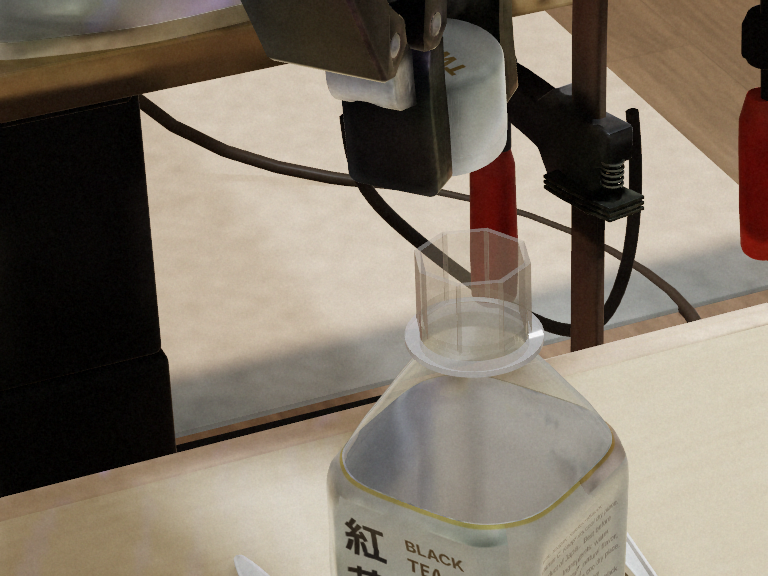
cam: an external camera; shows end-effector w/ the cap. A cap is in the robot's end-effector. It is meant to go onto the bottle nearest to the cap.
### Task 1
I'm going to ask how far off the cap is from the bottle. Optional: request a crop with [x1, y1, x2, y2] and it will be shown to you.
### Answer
[280, 10, 570, 300]
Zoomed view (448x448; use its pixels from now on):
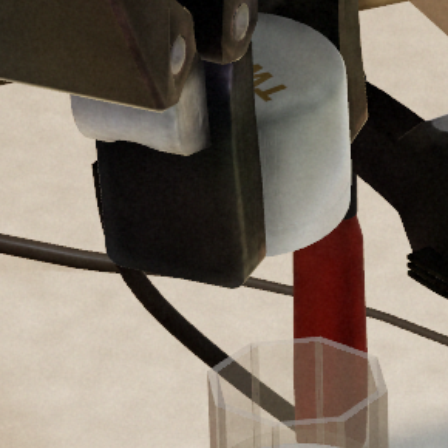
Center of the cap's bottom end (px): x=240, y=193
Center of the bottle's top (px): x=296, y=380
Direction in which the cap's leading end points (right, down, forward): [0.01, 0.79, 0.61]
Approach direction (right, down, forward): [0.04, 0.86, 0.51]
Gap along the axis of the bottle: 27.8 mm
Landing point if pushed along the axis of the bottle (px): x=245, y=364
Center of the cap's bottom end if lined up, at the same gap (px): x=292, y=209
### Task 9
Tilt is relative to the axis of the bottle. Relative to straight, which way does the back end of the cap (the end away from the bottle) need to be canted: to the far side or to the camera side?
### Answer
Far side
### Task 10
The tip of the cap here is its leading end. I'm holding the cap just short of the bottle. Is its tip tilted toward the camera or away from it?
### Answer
Away from the camera.
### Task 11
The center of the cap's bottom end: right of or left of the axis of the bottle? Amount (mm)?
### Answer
Left, 7.3 mm
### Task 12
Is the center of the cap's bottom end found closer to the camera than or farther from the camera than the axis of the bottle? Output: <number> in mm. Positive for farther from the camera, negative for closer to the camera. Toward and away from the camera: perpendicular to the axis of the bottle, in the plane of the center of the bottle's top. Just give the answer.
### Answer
5.3
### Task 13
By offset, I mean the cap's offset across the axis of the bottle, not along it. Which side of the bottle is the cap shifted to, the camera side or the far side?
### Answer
The far side, 5.3 mm.
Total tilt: 7 degrees
